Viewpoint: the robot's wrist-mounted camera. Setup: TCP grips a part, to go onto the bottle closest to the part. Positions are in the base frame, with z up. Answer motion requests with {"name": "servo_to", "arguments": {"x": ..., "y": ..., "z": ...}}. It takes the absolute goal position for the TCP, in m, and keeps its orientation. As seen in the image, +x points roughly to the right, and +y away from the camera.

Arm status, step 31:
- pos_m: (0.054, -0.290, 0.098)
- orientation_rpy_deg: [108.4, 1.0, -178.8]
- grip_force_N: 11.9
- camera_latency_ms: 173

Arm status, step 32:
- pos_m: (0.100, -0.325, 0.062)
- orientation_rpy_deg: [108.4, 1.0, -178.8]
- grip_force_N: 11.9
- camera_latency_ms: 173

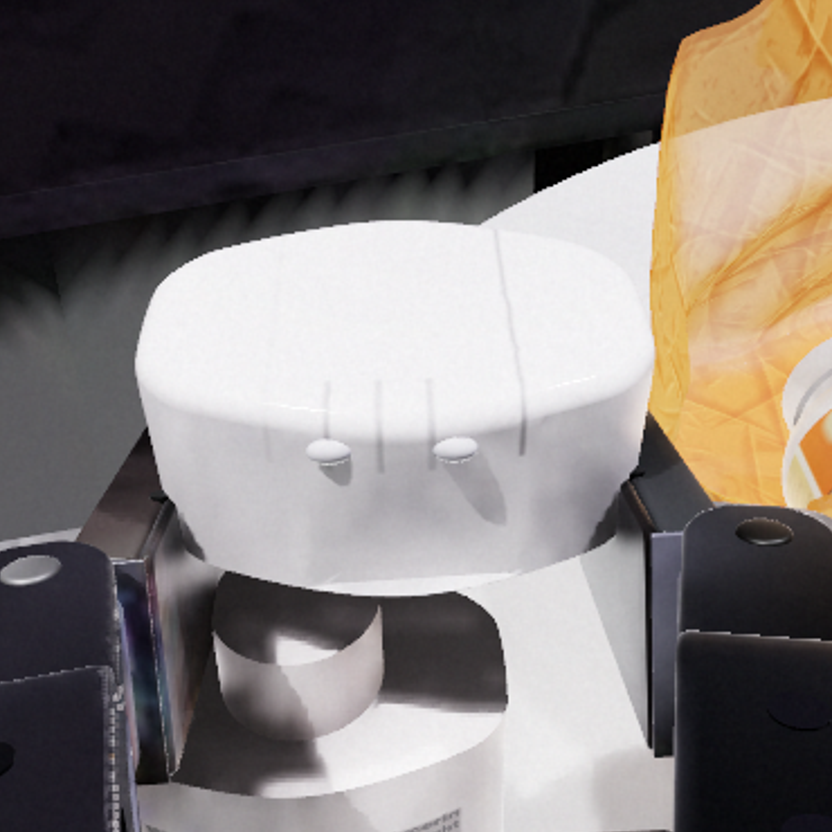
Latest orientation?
[108.4, 1.0, -178.8]

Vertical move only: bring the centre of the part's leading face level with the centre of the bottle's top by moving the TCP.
{"name": "servo_to", "arguments": {"x": 0.100, "y": -0.325, "z": 0.047}}

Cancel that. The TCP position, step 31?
(0.054, -0.290, 0.098)
